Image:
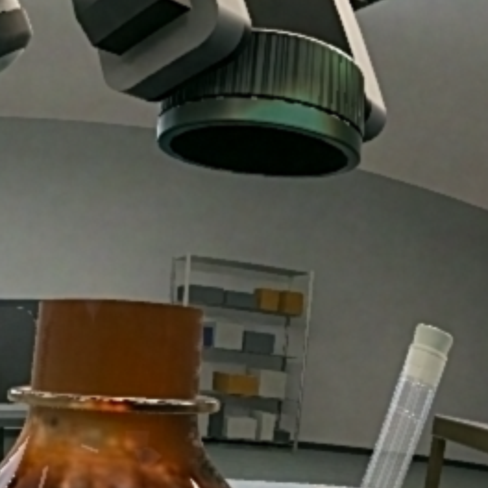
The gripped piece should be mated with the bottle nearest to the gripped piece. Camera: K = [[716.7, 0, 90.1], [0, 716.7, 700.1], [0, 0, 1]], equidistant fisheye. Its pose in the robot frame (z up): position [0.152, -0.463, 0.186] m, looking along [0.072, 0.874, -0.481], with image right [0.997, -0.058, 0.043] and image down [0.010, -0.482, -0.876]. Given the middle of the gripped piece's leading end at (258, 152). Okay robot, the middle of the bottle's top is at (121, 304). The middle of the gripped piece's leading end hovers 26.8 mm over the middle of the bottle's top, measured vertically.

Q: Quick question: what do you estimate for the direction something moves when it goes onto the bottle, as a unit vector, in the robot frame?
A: [0.00, 0.00, -1.00]

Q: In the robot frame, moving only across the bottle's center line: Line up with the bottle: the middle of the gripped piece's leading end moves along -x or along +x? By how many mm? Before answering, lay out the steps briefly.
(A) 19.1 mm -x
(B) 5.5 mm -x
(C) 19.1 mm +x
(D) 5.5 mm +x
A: Move right ≈ -19.4 mm, along [0.98, -0.18, 0.00]
Move farther from the camera ≈ -0.5 mm, along [0.18, 0.98, 0.00]
x: -19.4 × 0.98 + -0.5 × 0.18 = -19.1 mm
So: A

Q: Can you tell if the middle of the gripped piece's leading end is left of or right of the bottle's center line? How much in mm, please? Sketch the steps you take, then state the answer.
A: Bottom at (258, 152), bottle at (121, 304)
Gap along the axis ≈ 26.8 mm
Pushed straight on, it lands at (248, 315)
Its miss has a component of 127.7 px right
Scale that way ≈ 6.6 px/mm
Offset = 127.7 / 6.6 = 19.3 mm
So: right, 19.3 mm
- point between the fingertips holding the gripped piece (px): (254, 77)
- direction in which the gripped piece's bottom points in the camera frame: [-0.05, 0.88, 0.47]
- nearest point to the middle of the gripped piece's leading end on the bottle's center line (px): (130, 142)
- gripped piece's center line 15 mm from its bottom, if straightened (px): (262, 69)
